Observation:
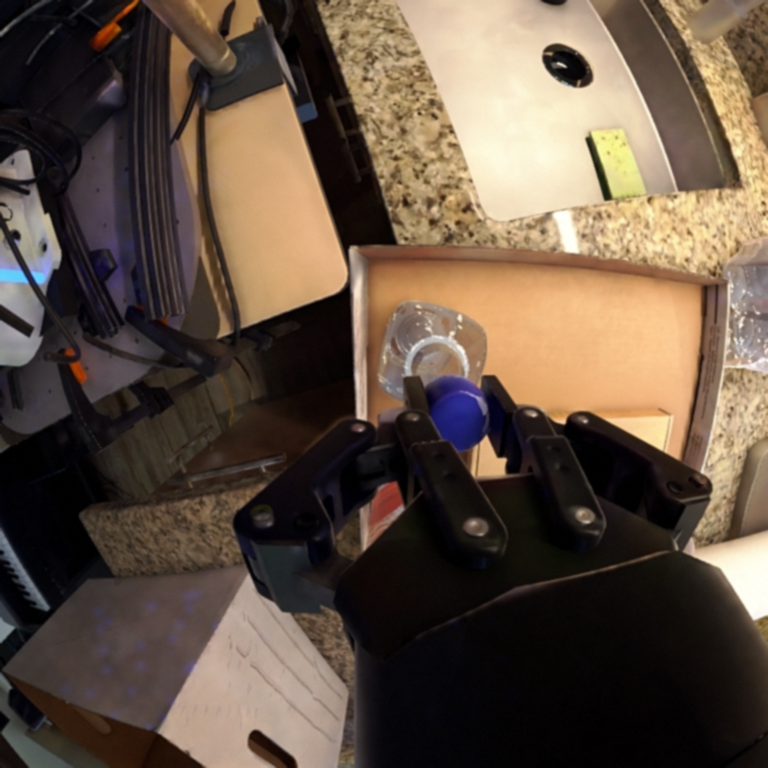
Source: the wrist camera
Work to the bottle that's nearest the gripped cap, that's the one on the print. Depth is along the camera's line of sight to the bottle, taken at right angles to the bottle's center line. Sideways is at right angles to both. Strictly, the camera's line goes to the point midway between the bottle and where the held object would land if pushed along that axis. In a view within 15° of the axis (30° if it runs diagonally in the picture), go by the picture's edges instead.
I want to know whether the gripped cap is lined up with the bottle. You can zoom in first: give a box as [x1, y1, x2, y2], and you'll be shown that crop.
[330, 320, 500, 490]
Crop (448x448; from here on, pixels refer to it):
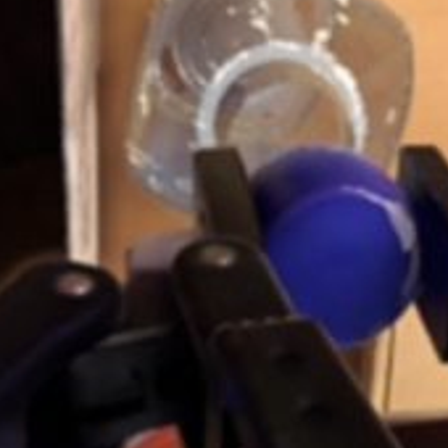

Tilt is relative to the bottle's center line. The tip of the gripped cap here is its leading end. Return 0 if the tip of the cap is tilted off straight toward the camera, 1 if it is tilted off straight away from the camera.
0

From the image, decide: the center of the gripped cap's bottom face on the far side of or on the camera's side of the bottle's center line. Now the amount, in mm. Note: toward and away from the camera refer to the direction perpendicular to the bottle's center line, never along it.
Far side, 12.0 mm

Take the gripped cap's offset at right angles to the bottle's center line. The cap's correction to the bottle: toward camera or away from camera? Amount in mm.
Toward camera, 12.0 mm.

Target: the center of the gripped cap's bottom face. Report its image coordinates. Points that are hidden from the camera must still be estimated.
(314, 223)

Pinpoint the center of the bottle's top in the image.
(291, 147)

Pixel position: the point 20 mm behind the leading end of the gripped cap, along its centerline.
(338, 267)

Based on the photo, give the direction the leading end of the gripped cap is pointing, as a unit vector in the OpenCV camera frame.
[-0.03, -0.30, 0.95]

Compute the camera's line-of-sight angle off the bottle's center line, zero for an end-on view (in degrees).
14°

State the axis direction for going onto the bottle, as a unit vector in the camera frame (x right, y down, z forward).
[0.04, -0.23, 0.97]

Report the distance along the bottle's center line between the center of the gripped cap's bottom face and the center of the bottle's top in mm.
Unclear from nearly end-on: about 0 to 12 mm. A side view would help.

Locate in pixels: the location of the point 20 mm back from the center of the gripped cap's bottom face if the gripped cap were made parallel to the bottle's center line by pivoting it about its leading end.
(329, 259)

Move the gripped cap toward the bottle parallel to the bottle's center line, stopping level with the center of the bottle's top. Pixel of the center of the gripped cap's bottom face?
(308, 211)
